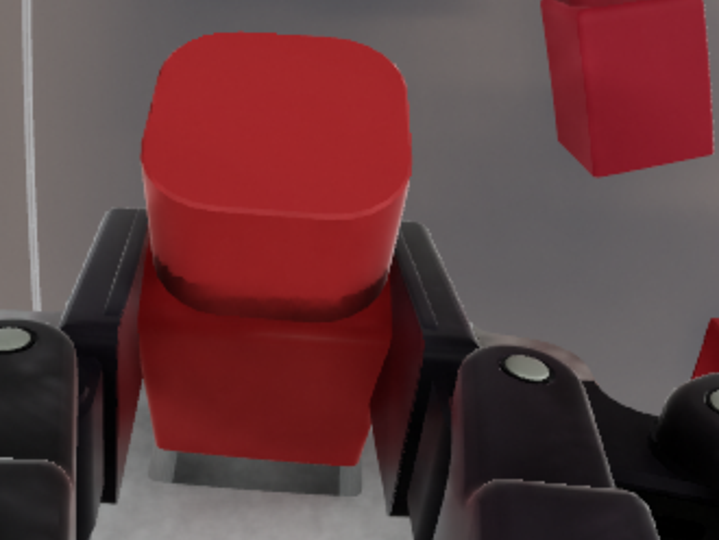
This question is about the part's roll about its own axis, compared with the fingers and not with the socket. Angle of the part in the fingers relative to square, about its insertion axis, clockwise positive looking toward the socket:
+2°
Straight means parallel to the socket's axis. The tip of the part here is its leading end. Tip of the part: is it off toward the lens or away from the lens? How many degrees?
Away from the lens, 10°
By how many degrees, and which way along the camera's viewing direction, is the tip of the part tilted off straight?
10° away from the camera
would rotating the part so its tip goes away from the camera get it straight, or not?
no
